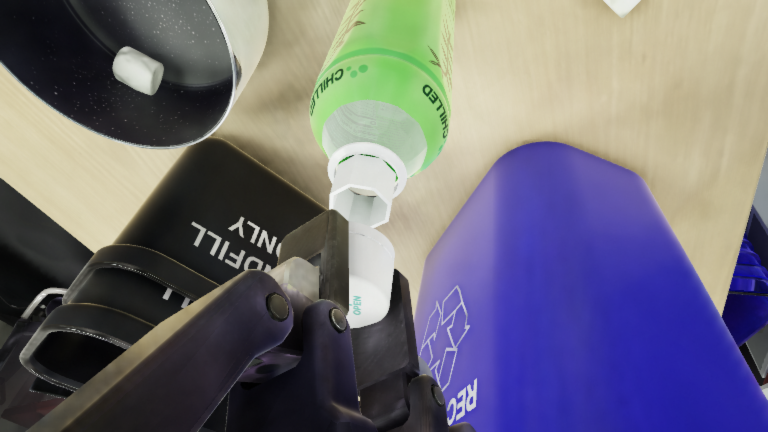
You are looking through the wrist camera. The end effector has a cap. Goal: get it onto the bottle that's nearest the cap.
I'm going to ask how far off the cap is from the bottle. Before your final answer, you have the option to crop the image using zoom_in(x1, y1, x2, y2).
zoom_in(270, 100, 480, 310)
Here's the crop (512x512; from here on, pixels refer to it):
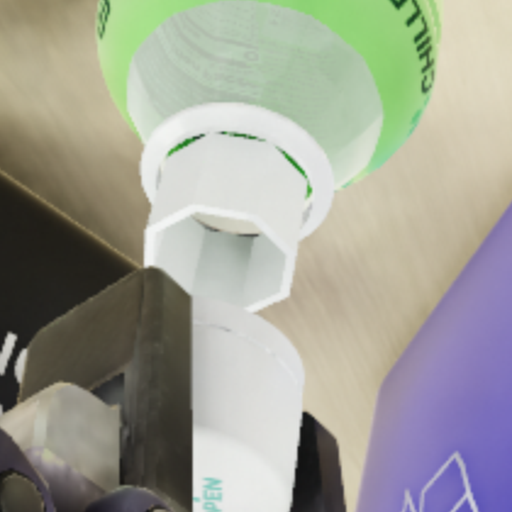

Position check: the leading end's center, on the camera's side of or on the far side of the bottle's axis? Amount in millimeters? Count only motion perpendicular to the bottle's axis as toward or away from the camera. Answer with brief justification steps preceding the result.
Leading end at (195, 367), bottle at (218, 263)
Gap along the axis ≈ 24.9 mm
Pushed straight on, it lands at (223, 240)
Its miss has a component of 23.5 px towards the camera
Scale that way ≈ 4.53 px/mm
Offset = 23.5 / 4.53 = 5.2 mm
Answer: camera's side, 5.2 mm

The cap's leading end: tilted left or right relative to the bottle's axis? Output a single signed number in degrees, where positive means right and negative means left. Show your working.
Leading end at (195, 367)
10 mm back along its center line: (183, 427)
If it were straight, that would be at (181, 427)
The difference has a component of 1.5 px right
At about 7.73 px/mm, that's 1.5 / 7.73 = 0.2 mm
Its back end leans asin(0.2 / 10) = 1° that way, so its leading end points left
Answer: -1

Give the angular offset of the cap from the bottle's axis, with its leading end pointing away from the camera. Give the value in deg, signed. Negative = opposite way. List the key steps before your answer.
If it were straight, the cap would be seen about 52° from end-on
It's seen about 52° from end-on
Its back end leans 52 - 52 = 0°
Answer: 0
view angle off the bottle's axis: 47 degrees
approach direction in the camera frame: [0.12, -0.72, 0.68]
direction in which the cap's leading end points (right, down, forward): [0.10, -0.72, 0.69]
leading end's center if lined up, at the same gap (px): (190, 390)
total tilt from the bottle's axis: 1 degree
